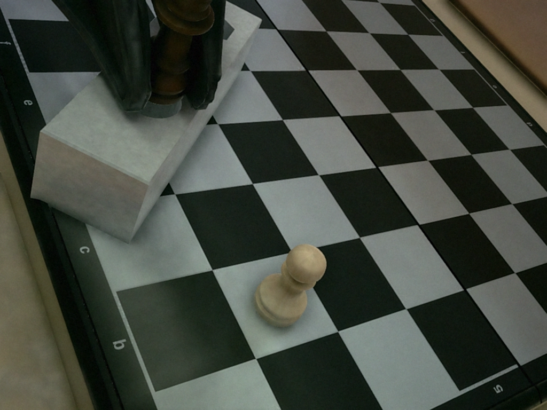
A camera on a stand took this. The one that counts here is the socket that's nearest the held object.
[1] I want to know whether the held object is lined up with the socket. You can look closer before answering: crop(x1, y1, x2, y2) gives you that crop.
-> crop(40, 0, 250, 210)
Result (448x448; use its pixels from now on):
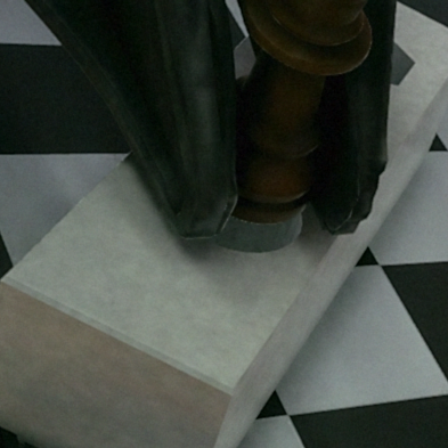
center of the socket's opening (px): (236, 206)
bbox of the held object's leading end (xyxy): [190, 133, 310, 228]
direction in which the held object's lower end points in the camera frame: [-0.39, 0.51, 0.77]
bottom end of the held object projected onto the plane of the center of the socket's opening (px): (242, 208)

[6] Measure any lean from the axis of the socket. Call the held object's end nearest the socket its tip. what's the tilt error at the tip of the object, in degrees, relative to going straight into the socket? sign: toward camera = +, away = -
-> -9°

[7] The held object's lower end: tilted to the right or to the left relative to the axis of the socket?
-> left
